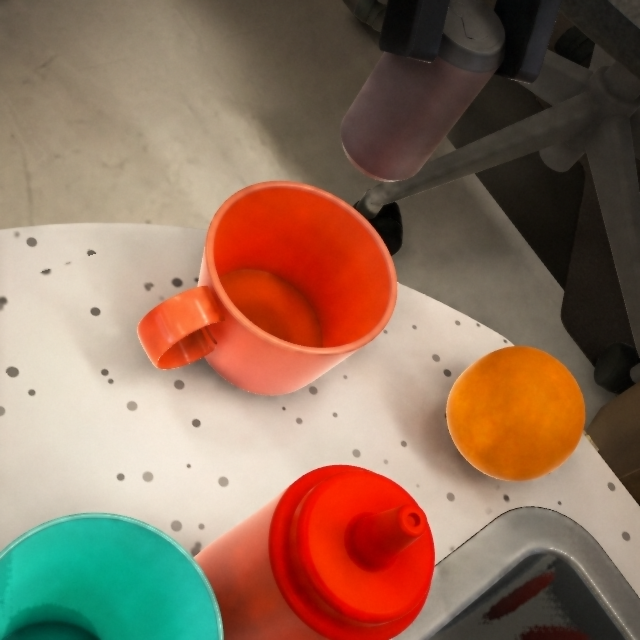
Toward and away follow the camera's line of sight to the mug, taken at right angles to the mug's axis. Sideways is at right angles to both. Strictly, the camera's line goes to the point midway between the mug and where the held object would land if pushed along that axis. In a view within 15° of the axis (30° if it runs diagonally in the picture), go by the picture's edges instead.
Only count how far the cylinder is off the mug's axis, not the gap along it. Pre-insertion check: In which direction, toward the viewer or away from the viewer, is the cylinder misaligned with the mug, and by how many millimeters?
Away from the viewer, 42 mm

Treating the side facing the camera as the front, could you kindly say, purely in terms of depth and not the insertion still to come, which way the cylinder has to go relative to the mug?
Toward the front
